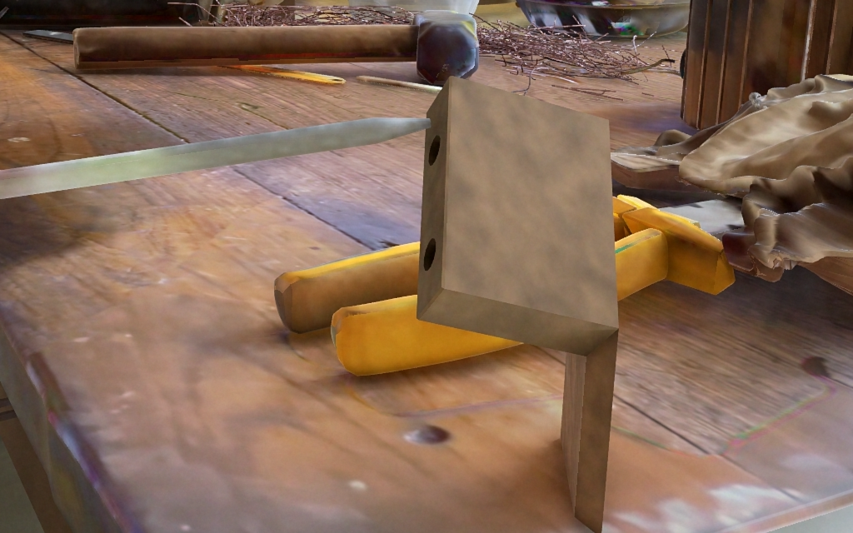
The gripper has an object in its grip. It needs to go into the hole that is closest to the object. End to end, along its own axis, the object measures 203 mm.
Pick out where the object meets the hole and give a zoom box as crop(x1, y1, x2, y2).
crop(300, 40, 470, 210)
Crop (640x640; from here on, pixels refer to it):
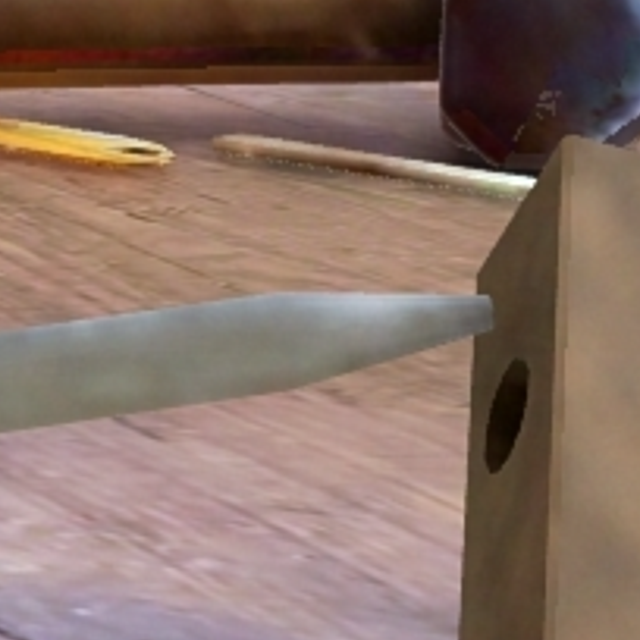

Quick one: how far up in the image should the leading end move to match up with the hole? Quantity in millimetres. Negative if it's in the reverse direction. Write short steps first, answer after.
Leading end at (489, 312), hole at (506, 415)
Gap along the axis ≈ 2.5 mm
Pushed straight in, it lands at (531, 324)
Its miss has a component of 94.3 px up in the image
Scale that way ≈ 17.96 px/mm
Offset = 94.3 / 17.96 = 5.3 mm
Final answer: -5.3

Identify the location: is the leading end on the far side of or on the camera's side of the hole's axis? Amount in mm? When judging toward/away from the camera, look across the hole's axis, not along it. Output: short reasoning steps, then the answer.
Leading end at (489, 312), hole at (506, 415)
Gap along the axis ≈ 2.5 mm
Pushed straight in, it lands at (531, 324)
Its miss has a component of 1.0 px towards the camera
Scale that way ≈ 4.89 px/mm
Offset = 1.0 / 4.89 = 0.2 mm
Final answer: camera's side, 0.2 mm

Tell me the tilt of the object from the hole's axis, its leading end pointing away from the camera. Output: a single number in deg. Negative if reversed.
-1

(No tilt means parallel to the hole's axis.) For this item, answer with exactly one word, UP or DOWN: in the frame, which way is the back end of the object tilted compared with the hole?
DOWN
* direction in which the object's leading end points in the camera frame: [0.96, -0.16, 0.22]
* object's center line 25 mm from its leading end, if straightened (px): (59, 197)
